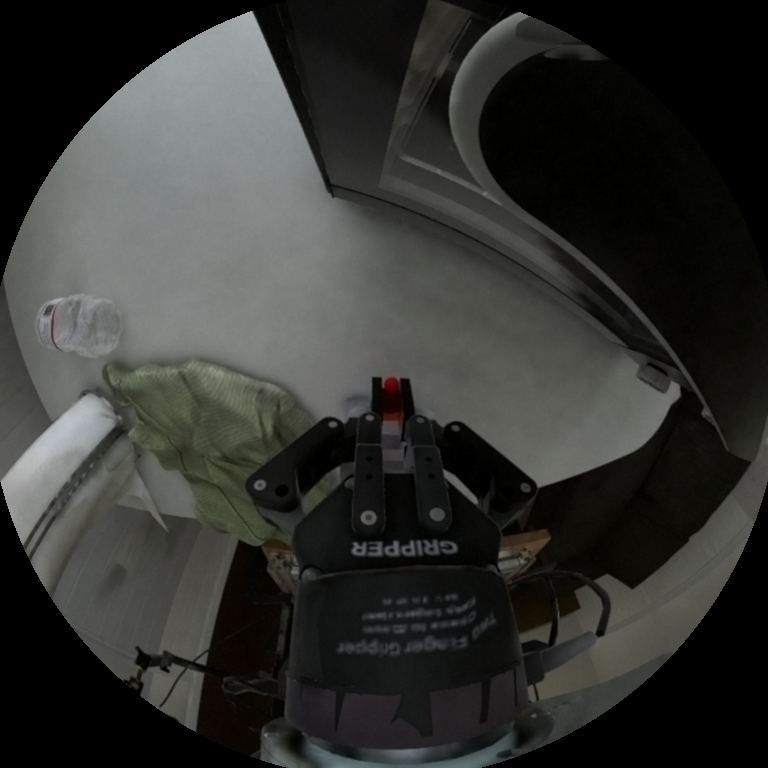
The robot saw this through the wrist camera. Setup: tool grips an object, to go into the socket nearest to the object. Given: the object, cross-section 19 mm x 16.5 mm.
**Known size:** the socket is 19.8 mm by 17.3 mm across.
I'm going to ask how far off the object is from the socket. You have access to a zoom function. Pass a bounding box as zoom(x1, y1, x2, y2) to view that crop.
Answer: zoom(320, 340, 440, 460)
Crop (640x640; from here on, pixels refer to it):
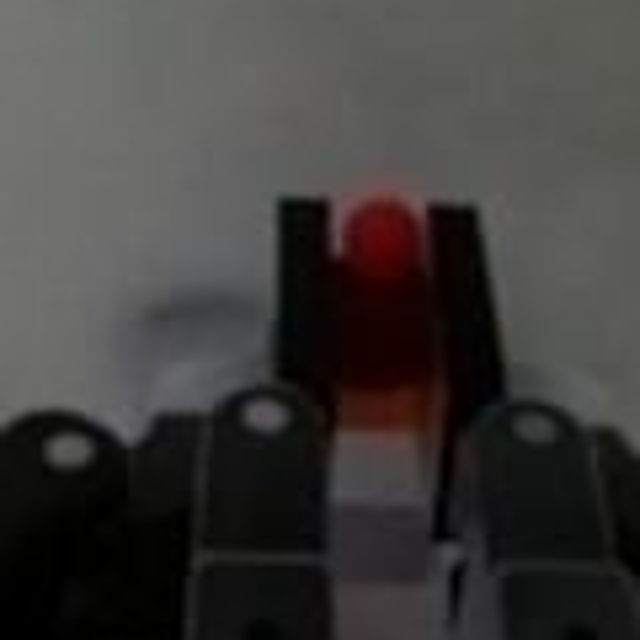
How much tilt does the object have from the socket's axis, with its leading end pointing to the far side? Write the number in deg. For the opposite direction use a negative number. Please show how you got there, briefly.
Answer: If it were straight, the object would be seen about 55° from end-on
It's seen about 49° from end-on
Its back end leans 55 - 49 = 6° to the near side, so its leading end points to the far side
So: 6
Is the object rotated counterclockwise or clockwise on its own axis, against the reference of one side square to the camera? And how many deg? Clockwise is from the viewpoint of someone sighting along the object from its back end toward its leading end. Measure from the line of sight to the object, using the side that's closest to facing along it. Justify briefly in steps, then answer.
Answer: Across its leading end, its midline runs from [294, 399] to [434, 401]
Square to the camera, that would run from [295, 393] to [434, 407]
So it's rolled about 7° counterclockwise
So: counterclockwise, 7°
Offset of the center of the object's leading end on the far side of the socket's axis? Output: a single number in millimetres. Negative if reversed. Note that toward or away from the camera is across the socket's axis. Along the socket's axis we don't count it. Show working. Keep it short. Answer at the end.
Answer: Leading end at [364, 400], socket at [371, 543]
Gap along the axis ≈ 23.7 mm
Pushed straight in, it lands at [350, 540]
Its miss has a component of 0.9 px to the far side
Scale that way ≈ 4.65 px/mm
Offset = 0.9 / 4.65 = 0.2 mm
So: 0.2
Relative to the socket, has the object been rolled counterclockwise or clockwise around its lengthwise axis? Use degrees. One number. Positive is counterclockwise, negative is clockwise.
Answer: 0
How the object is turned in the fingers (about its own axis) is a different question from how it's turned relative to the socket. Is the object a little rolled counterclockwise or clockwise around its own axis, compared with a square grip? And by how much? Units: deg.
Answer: counterclockwise, 2°
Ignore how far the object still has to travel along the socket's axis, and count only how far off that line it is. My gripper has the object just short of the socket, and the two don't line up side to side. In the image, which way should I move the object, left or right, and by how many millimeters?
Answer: Right, 2.8 mm
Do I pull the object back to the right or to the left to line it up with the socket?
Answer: right
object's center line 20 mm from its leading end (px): [377, 276]
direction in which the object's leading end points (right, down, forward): [-0.07, 0.82, 0.57]
